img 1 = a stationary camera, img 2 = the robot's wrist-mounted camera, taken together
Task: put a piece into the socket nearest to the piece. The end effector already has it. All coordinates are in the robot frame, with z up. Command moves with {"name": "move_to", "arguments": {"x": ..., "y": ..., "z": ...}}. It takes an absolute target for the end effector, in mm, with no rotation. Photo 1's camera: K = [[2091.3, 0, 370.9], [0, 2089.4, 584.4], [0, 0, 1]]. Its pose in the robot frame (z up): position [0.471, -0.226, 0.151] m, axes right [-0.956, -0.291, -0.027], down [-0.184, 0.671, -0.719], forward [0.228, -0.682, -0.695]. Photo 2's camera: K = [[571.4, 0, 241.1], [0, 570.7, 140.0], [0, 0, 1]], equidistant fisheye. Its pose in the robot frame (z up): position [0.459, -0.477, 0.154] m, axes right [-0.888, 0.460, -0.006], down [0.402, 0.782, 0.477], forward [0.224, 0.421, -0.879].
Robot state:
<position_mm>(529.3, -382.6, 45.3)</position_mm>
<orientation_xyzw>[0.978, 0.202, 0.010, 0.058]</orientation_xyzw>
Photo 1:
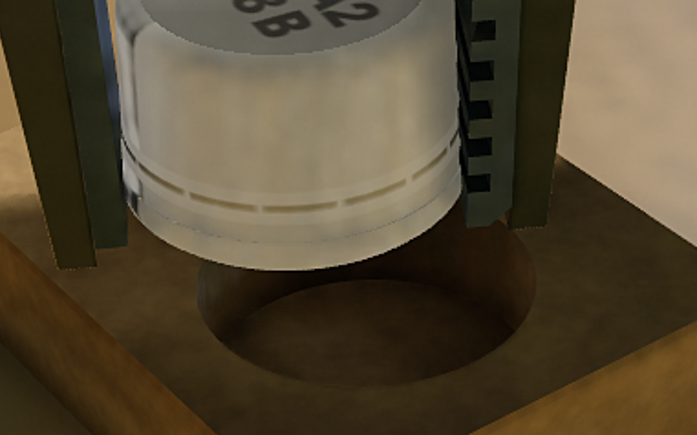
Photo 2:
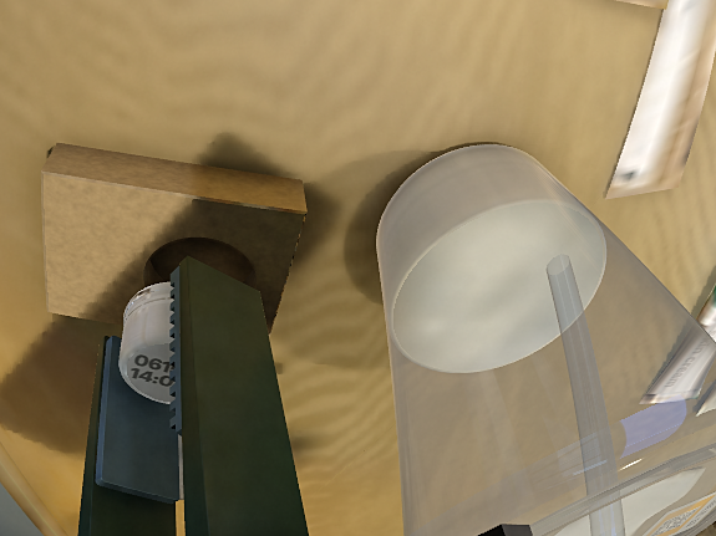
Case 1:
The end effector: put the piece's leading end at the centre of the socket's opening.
{"name": "move_to", "arguments": {"x": 523.4, "y": -384.4, "z": 33.4}}
